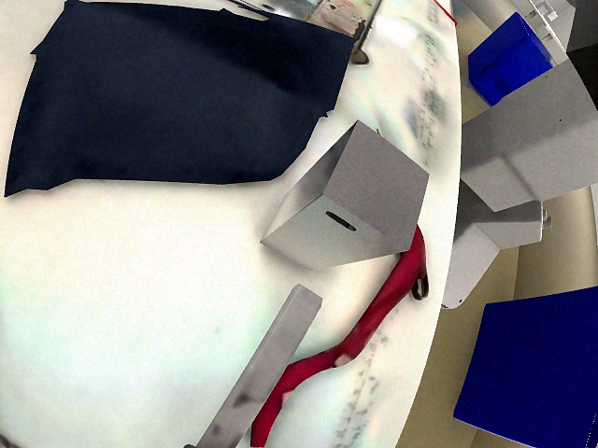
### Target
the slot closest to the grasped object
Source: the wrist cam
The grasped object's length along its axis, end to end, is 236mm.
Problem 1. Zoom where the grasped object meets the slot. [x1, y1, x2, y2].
[210, 150, 470, 410]
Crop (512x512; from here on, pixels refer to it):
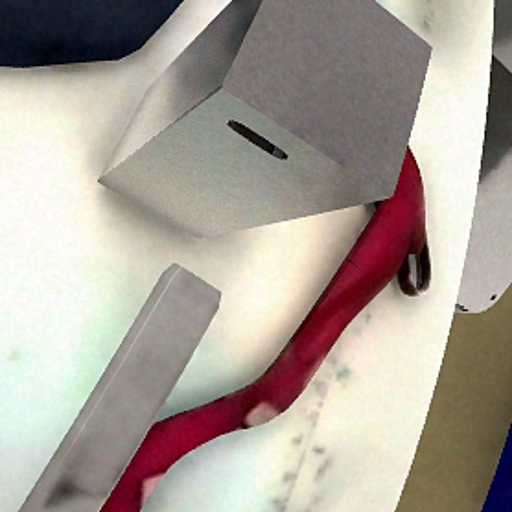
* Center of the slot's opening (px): x=257, y=140
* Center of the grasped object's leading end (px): x=198, y=278
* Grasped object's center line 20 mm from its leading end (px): x=137, y=384
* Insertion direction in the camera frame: [0.42, -0.83, 0.36]
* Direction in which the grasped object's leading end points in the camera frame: [0.49, -0.79, 0.36]
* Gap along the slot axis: 27 mm
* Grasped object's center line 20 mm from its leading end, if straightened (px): x=146, y=389
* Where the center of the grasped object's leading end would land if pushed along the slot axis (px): x=258, y=142
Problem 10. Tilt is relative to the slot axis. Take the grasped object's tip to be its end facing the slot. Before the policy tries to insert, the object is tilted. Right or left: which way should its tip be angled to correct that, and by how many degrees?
Left, 5 degrees
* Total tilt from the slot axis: 5 degrees
